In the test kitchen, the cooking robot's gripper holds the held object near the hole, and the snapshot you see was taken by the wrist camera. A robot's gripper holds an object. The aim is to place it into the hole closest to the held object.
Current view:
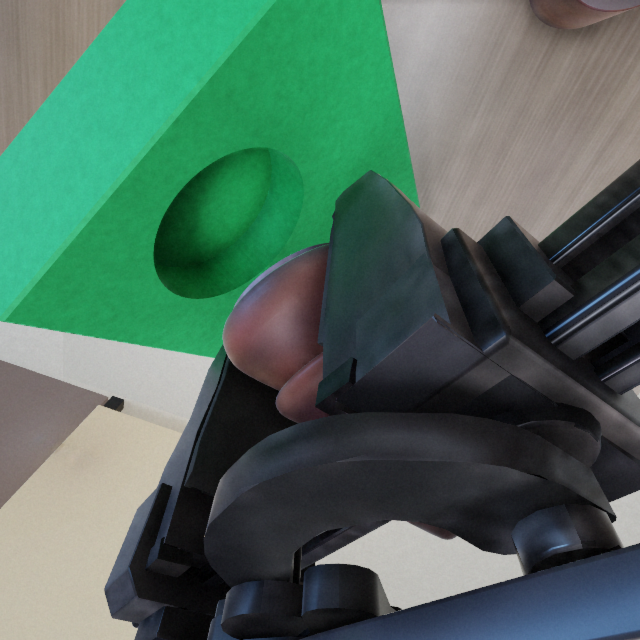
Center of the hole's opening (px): (236, 231)
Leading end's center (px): (292, 289)
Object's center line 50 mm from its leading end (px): (450, 527)
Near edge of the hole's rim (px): (187, 182)
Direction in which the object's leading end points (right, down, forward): [-0.53, -0.79, 0.30]
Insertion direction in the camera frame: [-0.66, -0.66, 0.35]
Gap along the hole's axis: 0.0172 m
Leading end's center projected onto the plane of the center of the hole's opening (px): (241, 238)
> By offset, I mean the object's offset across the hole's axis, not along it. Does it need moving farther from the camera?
No.
